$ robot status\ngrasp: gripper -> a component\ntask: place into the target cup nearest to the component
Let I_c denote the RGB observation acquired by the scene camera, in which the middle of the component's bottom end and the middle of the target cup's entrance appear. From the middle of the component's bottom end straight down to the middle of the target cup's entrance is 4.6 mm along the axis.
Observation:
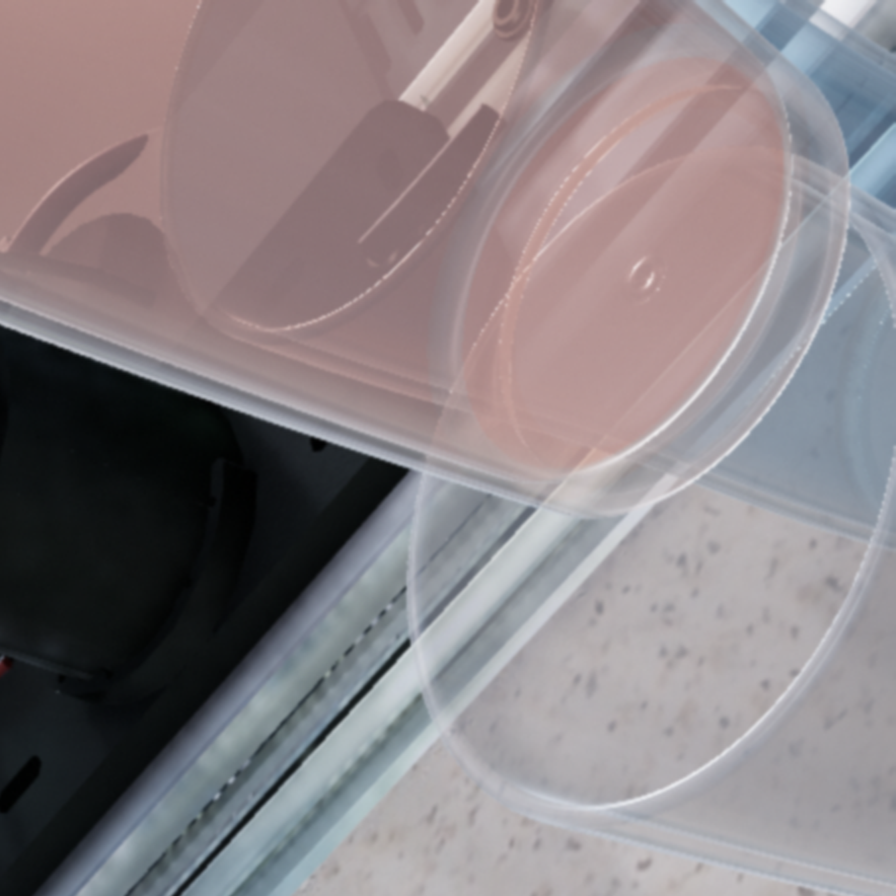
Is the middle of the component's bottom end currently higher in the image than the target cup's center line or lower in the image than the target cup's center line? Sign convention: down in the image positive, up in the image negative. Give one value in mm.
-21.5
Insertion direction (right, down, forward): [0.77, 0.27, 0.58]
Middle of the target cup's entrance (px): (640, 479)
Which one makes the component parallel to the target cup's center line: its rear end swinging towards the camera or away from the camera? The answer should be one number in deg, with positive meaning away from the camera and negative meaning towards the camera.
-1
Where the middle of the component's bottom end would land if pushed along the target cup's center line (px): (692, 301)
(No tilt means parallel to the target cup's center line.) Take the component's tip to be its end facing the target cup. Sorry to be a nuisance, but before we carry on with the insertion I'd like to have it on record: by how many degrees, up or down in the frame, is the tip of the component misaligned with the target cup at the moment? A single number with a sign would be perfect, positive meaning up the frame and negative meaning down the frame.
-4°
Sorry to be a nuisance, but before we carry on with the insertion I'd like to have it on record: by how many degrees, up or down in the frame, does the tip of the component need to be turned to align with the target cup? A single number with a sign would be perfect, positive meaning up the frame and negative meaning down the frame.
+4°
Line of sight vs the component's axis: 53°
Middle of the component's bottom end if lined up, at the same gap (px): (612, 468)
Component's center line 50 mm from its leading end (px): (347, 108)
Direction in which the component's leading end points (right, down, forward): [0.75, 0.34, 0.56]
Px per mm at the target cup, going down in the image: 8.6
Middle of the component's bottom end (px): (664, 288)
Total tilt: 4°
